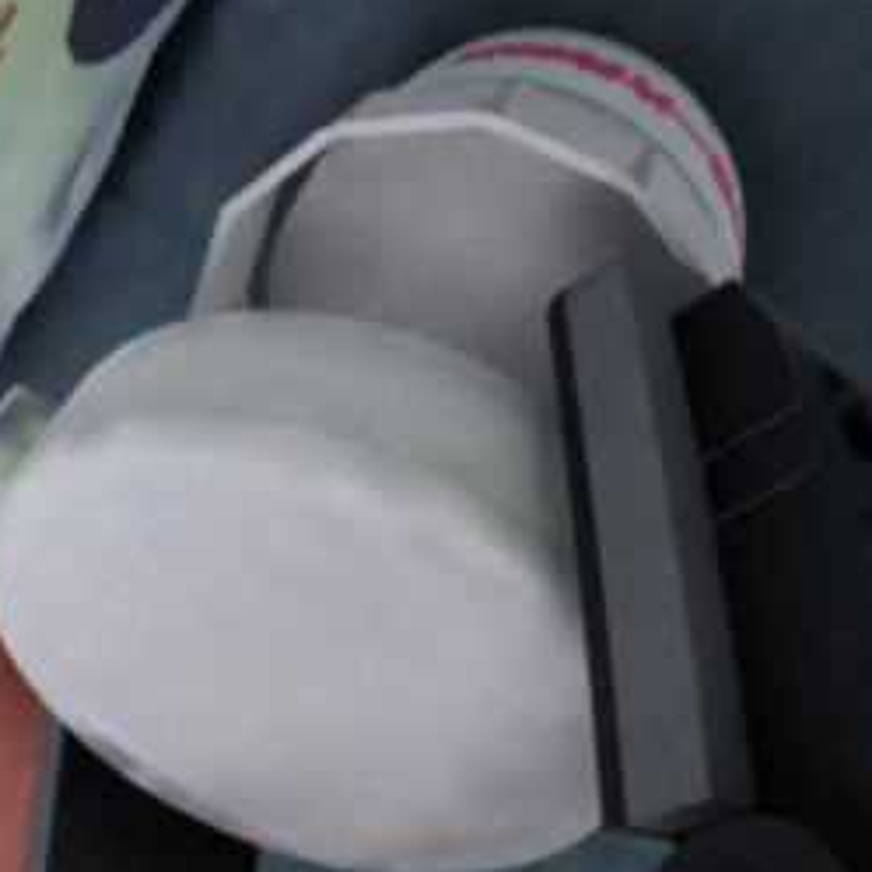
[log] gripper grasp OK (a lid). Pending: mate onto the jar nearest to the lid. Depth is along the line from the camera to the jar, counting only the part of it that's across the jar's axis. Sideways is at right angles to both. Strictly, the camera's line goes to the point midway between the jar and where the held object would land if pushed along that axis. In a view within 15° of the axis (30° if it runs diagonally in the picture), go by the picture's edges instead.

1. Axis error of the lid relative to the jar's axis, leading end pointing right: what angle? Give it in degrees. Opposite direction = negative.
-7
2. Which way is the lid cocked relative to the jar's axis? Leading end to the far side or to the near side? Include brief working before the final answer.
Leading end at x=346, y=571
10 mm back along its center line: x=307, y=665
If it were straight, that would be at x=300, y=648
The difference has a component of 12.7 px to the far side
At about 8.84 px/mm, that's 12.7 / 8.84 = 1.4 mm
Its rear end leans asin(1.4 / 10) = 8° that way, so its leading end points to the near side
=> near side
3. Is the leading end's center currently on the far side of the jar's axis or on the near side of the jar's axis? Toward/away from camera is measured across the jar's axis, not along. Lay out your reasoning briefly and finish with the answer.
Leading end at x=346, y=571, jar at x=450, y=394
Gap along the axis ≈ 15.1 mm
Pushed straight on, it lands at x=404, y=476
Its miss has a component of 94.0 px to the far side
Scale that way ≈ 9.15 px/mm
Offset = 94.0 / 9.15 = 10.3 mm
=> far side
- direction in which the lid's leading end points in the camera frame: [0.32, -0.50, 0.80]
